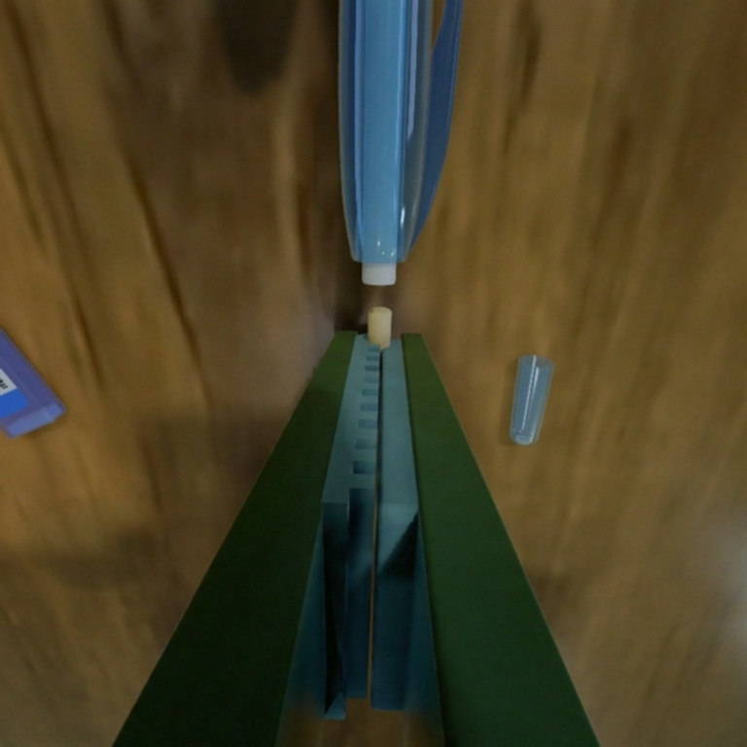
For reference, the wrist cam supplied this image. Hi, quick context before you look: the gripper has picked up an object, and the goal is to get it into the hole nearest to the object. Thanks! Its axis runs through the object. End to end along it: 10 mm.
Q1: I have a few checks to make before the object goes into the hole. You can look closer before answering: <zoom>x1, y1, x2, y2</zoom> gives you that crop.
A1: <zoom>310, 250, 430, 370</zoom>
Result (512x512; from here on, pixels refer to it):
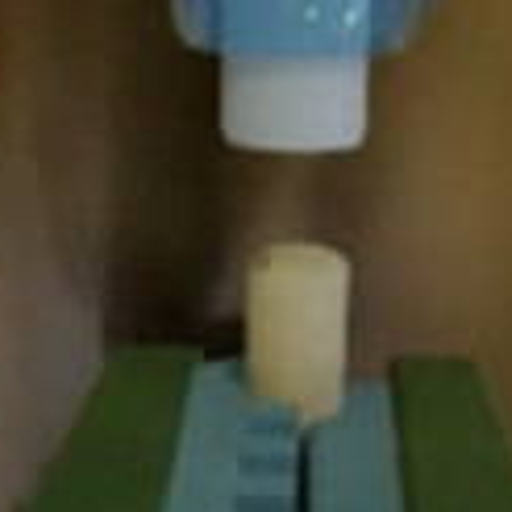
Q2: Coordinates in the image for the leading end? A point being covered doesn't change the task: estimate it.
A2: [298, 256]
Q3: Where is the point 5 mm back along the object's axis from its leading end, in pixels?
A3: [293, 387]
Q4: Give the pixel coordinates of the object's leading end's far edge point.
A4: [298, 241]
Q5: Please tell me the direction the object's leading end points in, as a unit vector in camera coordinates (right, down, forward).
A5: [0.03, -0.90, -0.44]
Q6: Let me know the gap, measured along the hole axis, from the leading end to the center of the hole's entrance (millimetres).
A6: 5.7
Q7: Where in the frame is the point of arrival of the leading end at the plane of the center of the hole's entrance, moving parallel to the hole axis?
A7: [302, 93]
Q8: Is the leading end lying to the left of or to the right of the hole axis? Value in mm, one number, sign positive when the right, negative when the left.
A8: 0.3
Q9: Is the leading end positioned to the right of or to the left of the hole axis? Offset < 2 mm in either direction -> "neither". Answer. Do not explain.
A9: neither
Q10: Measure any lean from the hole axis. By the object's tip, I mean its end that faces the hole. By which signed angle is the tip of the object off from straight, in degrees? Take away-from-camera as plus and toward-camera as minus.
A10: -5.7°
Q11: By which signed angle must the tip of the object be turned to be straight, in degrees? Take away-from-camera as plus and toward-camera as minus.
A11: +5.7°
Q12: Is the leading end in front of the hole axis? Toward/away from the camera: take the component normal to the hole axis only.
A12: no
